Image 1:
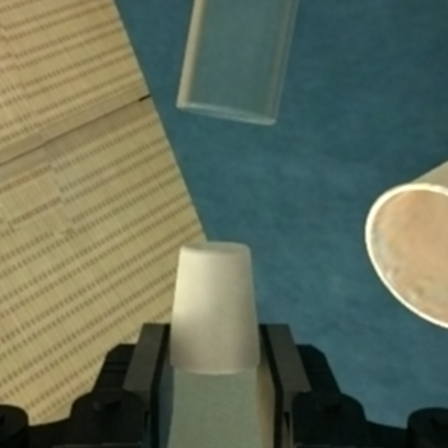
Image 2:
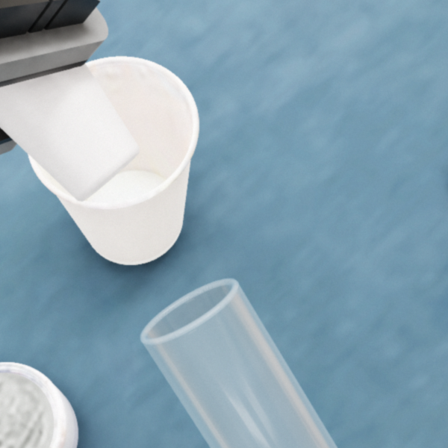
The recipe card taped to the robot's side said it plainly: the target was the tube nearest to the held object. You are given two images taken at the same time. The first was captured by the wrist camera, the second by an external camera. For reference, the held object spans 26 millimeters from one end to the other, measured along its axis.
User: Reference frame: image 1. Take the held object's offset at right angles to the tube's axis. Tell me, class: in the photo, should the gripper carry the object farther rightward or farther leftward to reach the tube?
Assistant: It should carry it farther leftward.

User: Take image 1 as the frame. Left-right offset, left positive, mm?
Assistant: -3 mm

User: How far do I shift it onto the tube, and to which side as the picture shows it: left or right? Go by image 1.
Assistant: 3 mm to the left

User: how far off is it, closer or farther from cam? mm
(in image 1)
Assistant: farther, 5 mm

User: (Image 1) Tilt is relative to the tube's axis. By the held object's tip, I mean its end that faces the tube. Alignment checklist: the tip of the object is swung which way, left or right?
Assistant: left
